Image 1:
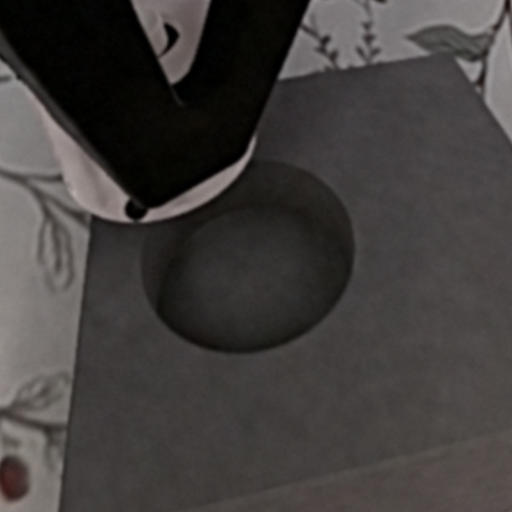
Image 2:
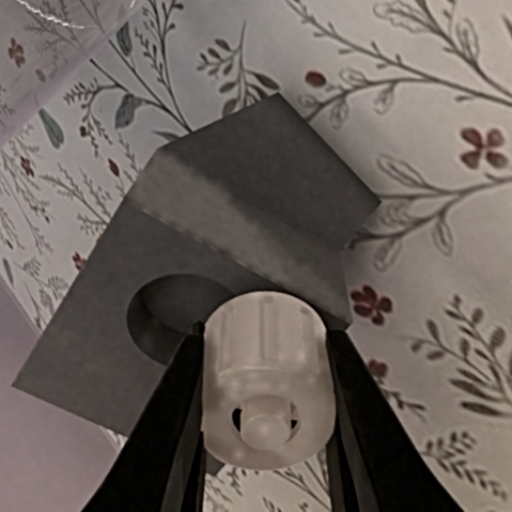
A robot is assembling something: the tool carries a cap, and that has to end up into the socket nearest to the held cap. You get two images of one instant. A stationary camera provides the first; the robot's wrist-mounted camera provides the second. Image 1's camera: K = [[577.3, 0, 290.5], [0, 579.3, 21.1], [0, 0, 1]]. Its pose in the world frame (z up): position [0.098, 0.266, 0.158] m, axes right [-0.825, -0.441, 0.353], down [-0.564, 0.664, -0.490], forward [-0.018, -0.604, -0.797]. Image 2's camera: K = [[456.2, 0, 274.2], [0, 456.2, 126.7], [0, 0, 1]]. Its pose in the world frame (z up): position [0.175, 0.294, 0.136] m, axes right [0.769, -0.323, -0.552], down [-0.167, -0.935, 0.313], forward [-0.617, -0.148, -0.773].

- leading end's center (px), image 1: (162,142)
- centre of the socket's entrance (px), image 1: (248,242)
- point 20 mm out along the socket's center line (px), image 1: (232,138)
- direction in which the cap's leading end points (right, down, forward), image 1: [0.10, 0.83, 0.55]
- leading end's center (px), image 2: (264,343)
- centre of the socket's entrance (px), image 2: (187,324)
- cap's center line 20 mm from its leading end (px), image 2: (265,428)
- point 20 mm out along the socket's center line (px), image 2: (167,400)
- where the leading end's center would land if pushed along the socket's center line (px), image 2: (265,323)
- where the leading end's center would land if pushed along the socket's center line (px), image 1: (169,169)
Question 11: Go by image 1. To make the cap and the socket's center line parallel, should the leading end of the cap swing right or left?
left
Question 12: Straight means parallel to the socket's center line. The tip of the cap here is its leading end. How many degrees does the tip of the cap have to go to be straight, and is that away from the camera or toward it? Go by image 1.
2.2°, away from the camera
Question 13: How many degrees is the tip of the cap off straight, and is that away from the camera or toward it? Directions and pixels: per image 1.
2.2°, toward the camera
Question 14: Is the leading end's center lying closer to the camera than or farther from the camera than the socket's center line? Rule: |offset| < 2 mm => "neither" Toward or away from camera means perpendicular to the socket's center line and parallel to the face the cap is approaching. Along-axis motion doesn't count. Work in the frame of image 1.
farther
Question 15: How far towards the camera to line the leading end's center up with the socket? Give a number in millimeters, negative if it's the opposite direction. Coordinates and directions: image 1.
16.2
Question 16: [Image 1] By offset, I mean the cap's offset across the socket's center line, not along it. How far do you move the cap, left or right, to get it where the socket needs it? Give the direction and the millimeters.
8.8 mm right
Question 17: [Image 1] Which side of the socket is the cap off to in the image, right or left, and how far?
Left, 8.8 mm
